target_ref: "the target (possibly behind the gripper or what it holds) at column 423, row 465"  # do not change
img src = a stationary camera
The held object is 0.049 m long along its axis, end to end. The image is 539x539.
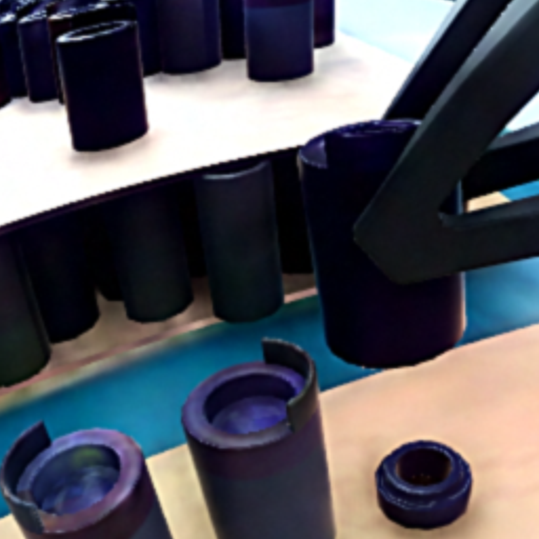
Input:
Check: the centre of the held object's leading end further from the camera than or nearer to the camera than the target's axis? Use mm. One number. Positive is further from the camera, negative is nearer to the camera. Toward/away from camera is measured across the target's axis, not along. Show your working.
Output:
Lower end at [395, 330], target at [423, 465]
Gap along the axis ≈ 41.1 mm
Pushed straight on, it lands at [400, 468]
Its miss has a component of 2.4 px nearer to the camera
Scale that way ≈ 2.73 px/mm
Offset = 2.4 / 2.73 = 0.9 mm
Answer: -0.9
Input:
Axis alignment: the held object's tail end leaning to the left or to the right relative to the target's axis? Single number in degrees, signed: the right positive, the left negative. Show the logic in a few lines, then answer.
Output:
Lower end at [395, 330]
30 mm back along its center line: [383, 203]
If it were straight, that would be at [393, 203]
The difference has a component of 10.9 px to the left
At about 5.14 px/mm, that's 10.9 / 5.14 = 2.1 mm
Its tail end leans asin(2.1 / 30) = 4° that way, so its lower end points to the right
Answer: -4
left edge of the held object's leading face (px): [325, 336]
